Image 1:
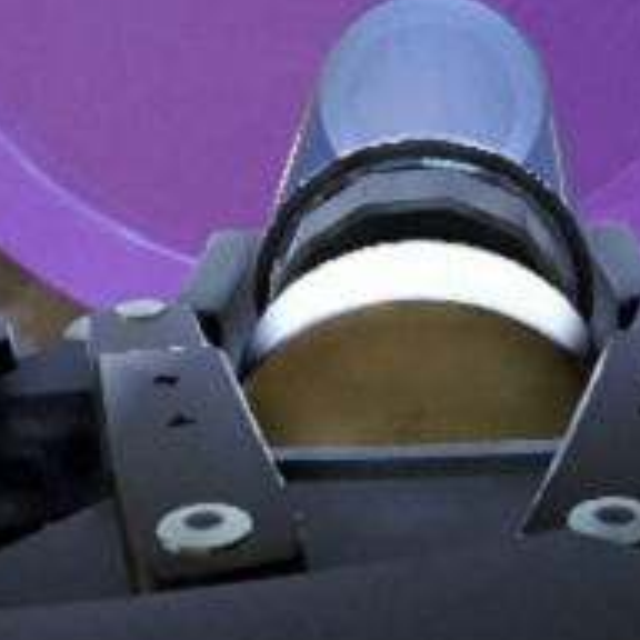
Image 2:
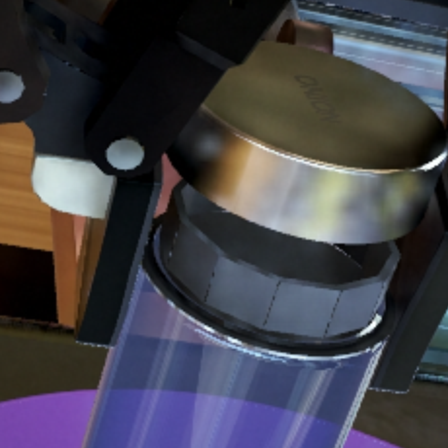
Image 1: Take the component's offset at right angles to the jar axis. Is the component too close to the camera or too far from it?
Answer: Too far
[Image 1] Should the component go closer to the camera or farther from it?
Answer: Closer
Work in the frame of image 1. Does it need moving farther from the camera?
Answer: No.
